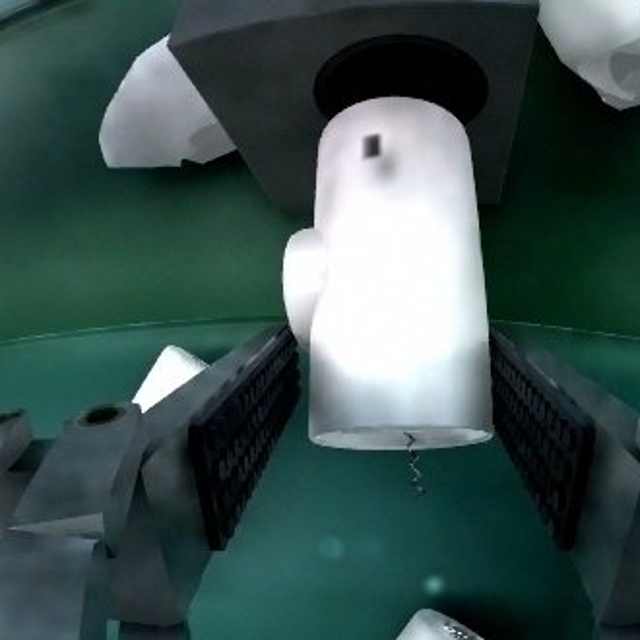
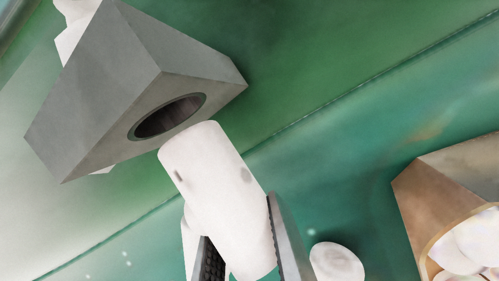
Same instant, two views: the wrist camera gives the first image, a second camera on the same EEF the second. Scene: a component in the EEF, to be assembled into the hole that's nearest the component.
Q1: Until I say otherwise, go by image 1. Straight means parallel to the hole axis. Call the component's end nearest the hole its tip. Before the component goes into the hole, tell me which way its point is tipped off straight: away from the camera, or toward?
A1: Away

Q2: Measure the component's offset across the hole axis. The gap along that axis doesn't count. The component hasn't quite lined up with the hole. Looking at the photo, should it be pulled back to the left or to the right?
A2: It should be pulled back to the right.

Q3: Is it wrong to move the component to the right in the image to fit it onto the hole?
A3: No

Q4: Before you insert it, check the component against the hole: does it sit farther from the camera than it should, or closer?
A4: Farther

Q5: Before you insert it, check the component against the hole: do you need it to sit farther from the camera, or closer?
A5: Closer
